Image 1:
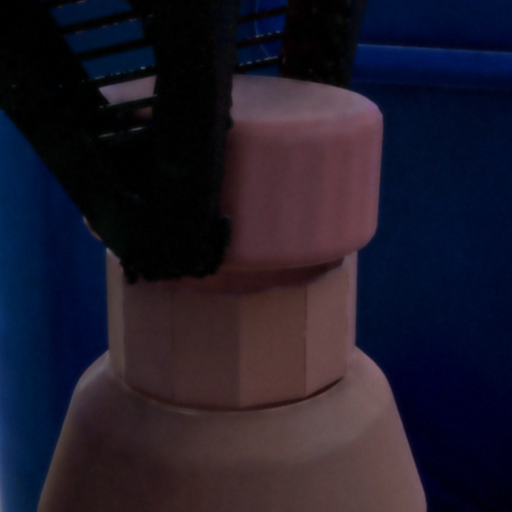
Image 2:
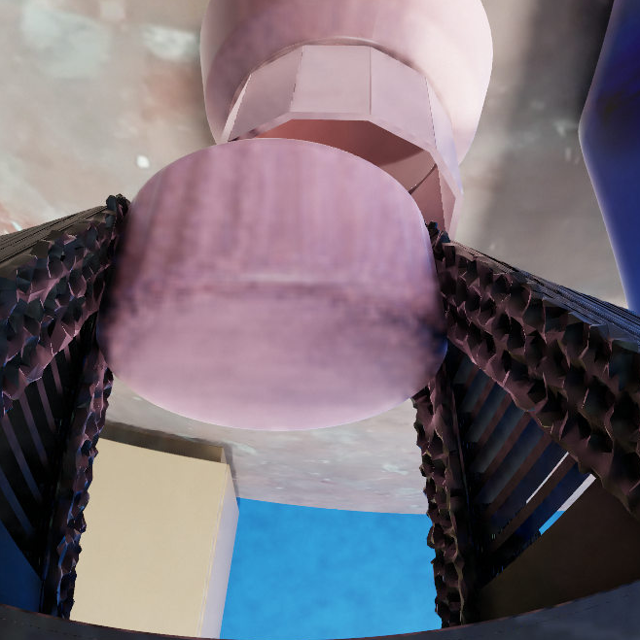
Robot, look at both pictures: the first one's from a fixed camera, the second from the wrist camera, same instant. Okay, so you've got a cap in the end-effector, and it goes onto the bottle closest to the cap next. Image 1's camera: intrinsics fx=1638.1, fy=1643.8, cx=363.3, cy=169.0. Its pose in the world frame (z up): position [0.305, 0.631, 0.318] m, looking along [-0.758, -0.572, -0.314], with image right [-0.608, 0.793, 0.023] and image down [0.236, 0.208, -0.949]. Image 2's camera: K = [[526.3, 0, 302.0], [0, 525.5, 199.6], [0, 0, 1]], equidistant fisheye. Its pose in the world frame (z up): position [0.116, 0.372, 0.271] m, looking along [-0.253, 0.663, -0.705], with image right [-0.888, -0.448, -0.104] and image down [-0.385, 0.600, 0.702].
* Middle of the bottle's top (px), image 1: [232, 246]
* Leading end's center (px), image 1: [230, 233]
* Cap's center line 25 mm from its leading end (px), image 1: [236, 99]
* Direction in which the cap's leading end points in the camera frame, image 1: [-0.06, 0.98, 0.21]
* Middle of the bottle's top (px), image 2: [332, 216]
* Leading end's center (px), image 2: [274, 247]
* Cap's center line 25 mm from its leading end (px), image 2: [270, 375]
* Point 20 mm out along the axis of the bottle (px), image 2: [323, 308]
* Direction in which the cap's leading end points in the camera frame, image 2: [-0.01, -0.72, 0.70]
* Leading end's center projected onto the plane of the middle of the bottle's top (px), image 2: [279, 220]
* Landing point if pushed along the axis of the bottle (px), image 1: [230, 266]

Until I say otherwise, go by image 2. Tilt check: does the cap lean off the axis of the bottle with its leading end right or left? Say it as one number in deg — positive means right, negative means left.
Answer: -6.5

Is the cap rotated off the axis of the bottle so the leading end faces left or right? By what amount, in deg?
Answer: Left, 6.5°

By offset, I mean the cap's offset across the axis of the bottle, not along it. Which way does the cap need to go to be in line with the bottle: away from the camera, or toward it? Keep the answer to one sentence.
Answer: It needs to go toward the camera.

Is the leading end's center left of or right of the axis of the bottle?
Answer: Left

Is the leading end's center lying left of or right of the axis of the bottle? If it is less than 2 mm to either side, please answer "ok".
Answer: Left

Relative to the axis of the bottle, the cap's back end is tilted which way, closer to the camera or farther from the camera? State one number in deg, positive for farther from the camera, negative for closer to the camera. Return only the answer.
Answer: 0.4

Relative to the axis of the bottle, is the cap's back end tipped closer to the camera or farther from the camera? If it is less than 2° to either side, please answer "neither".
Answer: neither
